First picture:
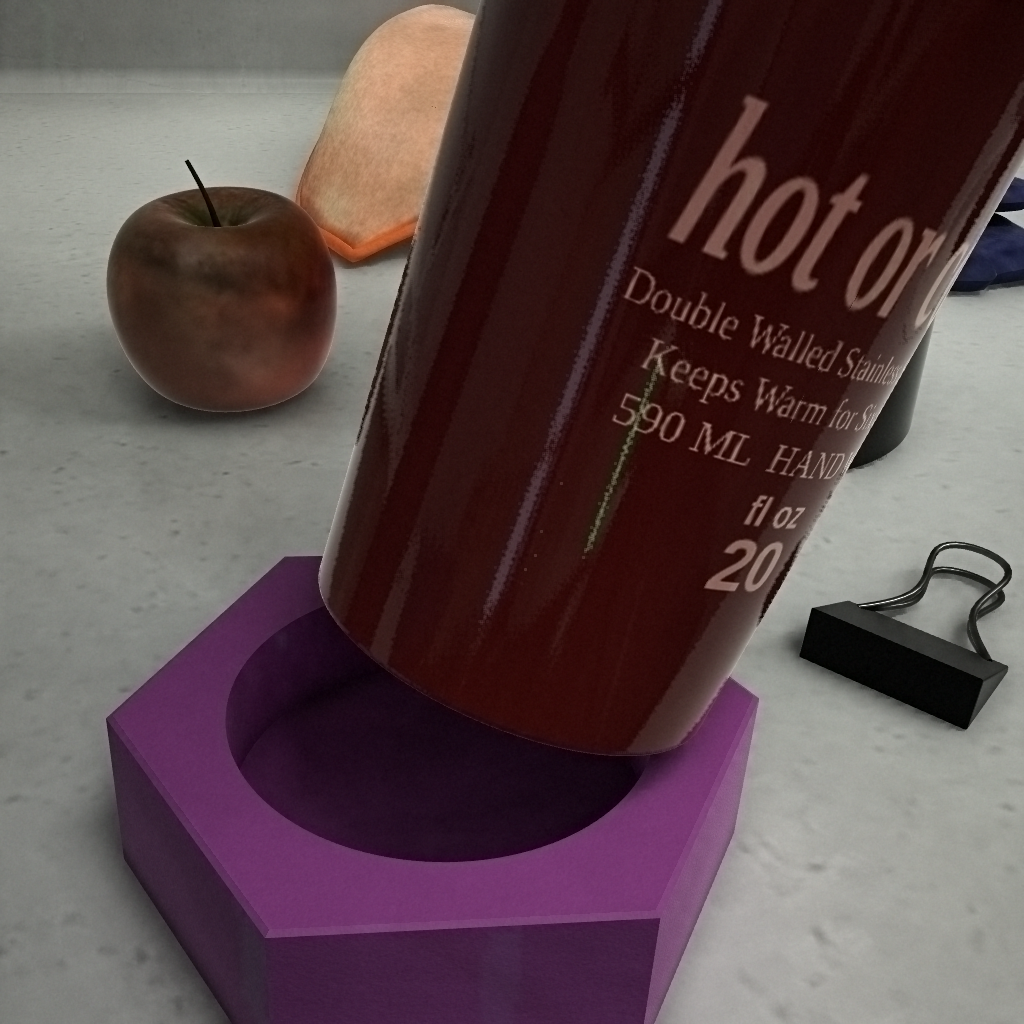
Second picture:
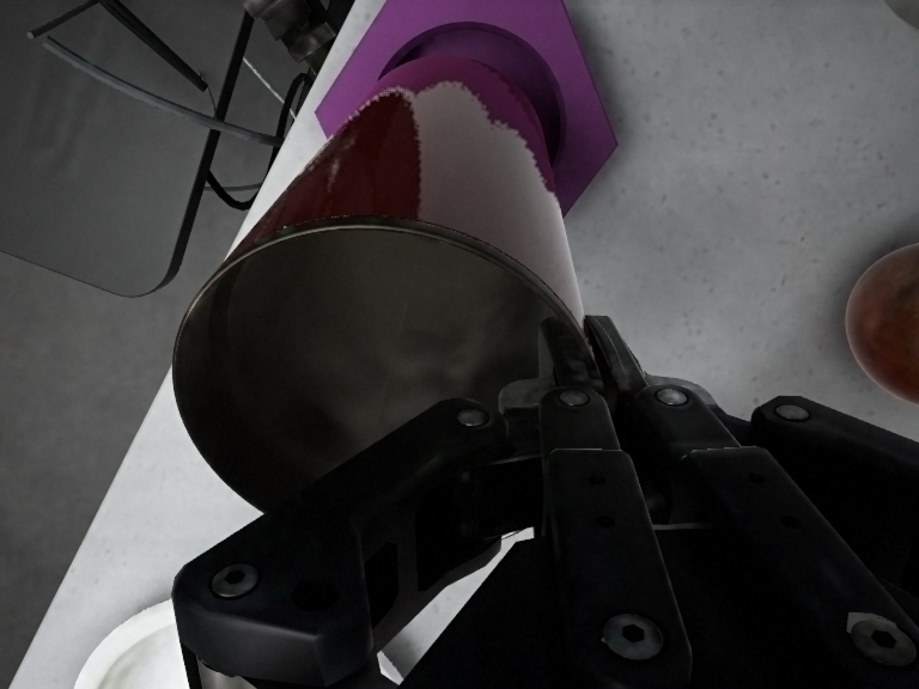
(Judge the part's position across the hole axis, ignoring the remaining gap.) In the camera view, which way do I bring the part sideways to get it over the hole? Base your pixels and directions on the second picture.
To the right
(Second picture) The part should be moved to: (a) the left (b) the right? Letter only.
b
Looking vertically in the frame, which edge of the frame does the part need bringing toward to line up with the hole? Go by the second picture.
The top edge
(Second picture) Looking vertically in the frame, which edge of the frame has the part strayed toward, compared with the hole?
The bottom edge
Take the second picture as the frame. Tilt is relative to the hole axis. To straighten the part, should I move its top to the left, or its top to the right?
Top to the right
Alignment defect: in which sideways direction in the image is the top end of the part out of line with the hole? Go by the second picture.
Left
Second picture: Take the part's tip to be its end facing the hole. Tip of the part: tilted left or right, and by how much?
Right by 3°
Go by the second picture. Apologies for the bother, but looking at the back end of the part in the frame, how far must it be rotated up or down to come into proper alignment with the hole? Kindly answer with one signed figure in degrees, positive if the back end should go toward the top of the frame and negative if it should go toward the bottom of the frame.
+21°
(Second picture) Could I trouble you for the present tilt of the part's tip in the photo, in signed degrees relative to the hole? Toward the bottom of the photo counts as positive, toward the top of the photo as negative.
-21°
